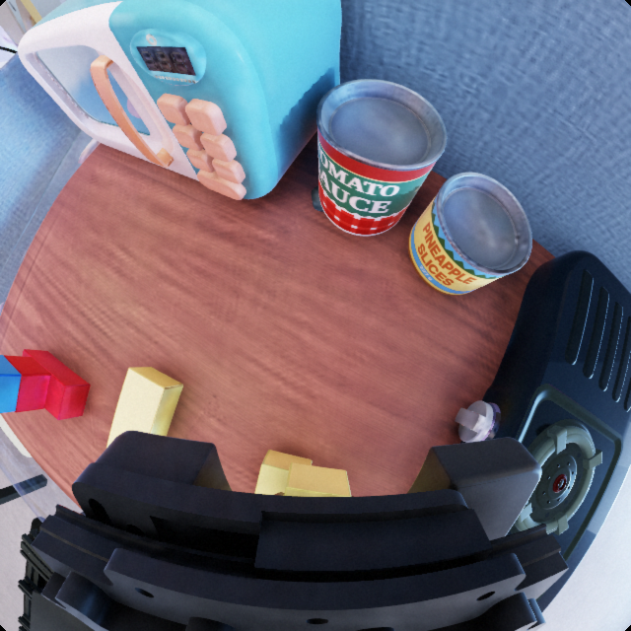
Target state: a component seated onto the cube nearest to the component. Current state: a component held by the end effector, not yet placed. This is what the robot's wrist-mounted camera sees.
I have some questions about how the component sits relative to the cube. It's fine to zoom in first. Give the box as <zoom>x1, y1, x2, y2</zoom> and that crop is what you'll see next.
<zoom>180, 360, 400, 580</zoom>
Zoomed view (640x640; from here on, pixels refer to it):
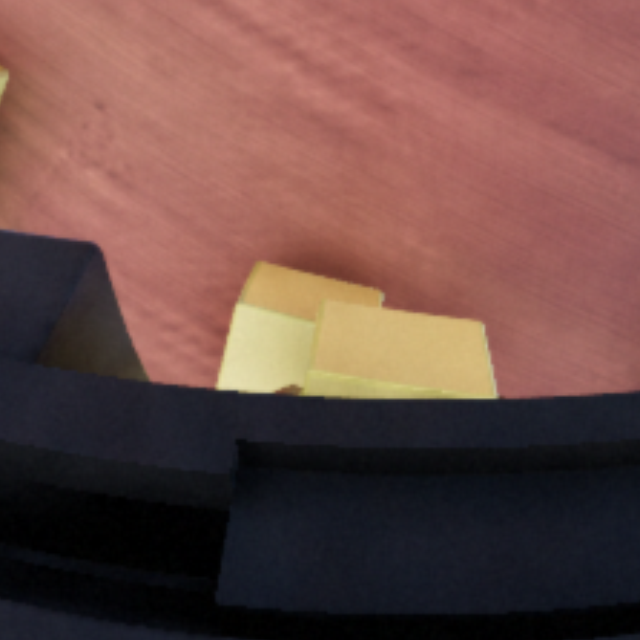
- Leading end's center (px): [388, 374]
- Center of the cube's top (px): [292, 385]
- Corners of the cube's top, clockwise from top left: [234, 301], [383, 337], [348, 462], [206, 428]
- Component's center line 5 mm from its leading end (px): [388, 387]
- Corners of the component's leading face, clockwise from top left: [318, 295], [484, 319], [454, 444], [296, 422]
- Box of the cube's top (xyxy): [206, 301, 383, 462]
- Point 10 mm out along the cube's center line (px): [287, 407]
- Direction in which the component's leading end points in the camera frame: [0.00, 0.06, 1.00]
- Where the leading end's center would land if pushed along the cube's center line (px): [388, 363]
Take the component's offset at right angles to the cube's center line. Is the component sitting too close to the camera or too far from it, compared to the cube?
Too close
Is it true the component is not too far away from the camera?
Yes
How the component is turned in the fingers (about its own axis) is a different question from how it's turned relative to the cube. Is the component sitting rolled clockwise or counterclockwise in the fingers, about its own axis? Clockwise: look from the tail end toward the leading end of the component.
Clockwise
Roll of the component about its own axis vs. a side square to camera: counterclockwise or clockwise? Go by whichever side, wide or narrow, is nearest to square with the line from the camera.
Clockwise
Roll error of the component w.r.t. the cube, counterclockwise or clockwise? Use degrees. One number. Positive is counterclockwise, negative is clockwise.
4
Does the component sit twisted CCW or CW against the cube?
It sits twisted 4° CCW.
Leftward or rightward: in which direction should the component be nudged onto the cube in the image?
Leftward
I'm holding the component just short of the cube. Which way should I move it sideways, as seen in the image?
Left.
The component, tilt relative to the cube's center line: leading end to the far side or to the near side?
Near side
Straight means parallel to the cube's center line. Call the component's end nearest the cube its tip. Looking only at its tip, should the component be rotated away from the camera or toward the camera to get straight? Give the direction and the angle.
Away from the camera, 5°
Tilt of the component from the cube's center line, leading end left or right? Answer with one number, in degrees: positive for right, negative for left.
0
